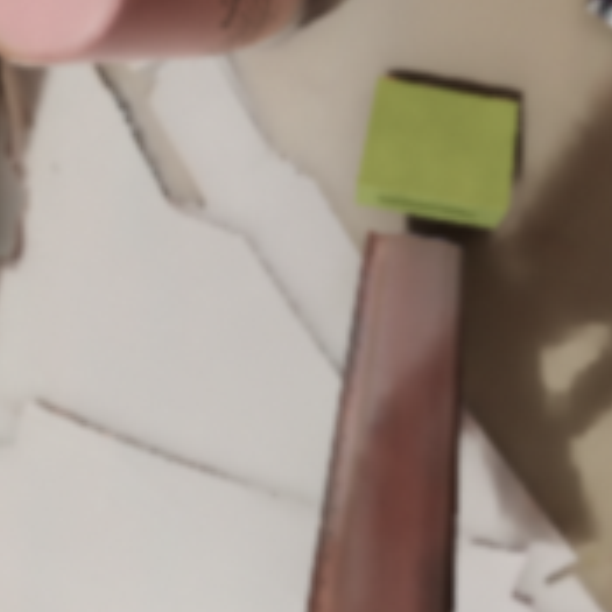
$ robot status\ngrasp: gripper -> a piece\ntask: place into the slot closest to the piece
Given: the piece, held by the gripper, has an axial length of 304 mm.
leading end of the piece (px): (416, 238)
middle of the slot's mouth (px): (429, 207)
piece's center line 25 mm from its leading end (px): (411, 299)
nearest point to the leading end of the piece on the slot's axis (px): (425, 238)
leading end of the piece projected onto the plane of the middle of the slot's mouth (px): (421, 207)
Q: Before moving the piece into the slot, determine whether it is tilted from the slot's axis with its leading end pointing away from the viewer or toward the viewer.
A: away
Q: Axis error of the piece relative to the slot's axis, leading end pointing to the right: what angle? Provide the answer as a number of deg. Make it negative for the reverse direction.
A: -2
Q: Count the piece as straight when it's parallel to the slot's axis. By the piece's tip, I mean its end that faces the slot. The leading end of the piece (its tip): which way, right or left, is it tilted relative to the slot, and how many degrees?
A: Left, 2°
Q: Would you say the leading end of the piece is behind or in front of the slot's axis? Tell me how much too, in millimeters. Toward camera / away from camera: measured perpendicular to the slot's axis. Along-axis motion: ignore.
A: Unclear from this view: probably between 9 mm in front and 4 mm behind. A closer look or another angle would help.
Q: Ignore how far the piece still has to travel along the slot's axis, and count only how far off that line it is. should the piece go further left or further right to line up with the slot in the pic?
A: further right
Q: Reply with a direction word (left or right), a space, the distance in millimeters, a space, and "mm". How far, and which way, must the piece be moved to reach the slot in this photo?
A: right 3 mm
